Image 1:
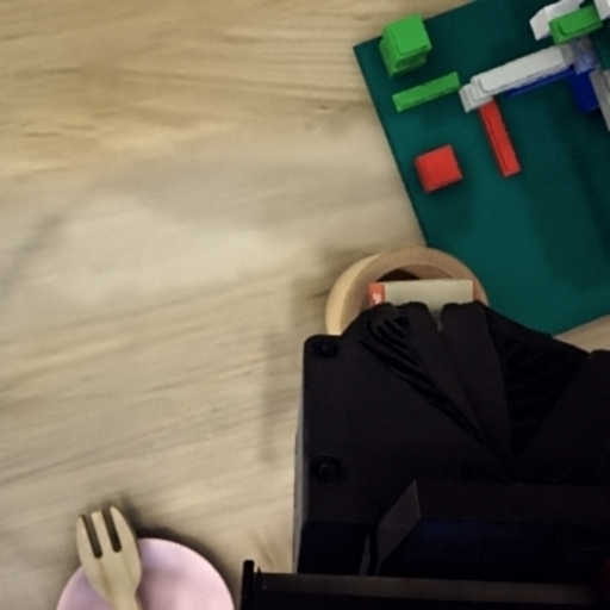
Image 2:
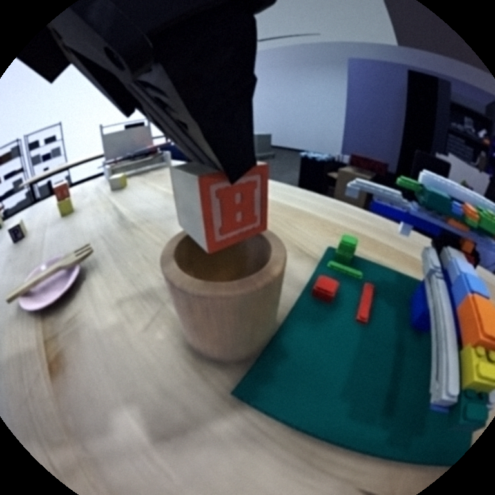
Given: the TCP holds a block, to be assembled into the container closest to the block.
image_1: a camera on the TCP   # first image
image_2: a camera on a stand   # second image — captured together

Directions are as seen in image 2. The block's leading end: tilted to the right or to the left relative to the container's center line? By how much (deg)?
right, 1.9 deg
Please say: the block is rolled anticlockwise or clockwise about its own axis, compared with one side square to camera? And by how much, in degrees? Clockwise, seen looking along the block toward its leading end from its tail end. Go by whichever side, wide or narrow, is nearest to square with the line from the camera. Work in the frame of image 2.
anticlockwise, 28.8 deg
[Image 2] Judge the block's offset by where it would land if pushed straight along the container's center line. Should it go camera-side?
Yes.
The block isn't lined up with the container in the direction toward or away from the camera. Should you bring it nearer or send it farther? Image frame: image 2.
Nearer
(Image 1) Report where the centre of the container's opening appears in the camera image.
(416, 323)
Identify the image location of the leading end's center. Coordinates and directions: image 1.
(411, 320)
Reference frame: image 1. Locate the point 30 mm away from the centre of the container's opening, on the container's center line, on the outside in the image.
(438, 328)
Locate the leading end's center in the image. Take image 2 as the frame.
(220, 227)
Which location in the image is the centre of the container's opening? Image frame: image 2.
(222, 247)
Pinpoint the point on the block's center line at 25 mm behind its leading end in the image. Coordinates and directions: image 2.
(216, 173)
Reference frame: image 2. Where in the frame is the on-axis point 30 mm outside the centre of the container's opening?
(219, 182)
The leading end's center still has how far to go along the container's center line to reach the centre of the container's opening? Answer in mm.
8.0 mm
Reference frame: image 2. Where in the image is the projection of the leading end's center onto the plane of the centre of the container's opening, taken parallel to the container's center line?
(221, 242)
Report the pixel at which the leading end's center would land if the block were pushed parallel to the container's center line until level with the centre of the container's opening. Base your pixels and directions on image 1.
(406, 319)
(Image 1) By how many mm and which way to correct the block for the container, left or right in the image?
3.8 mm right
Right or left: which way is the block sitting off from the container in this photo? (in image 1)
left
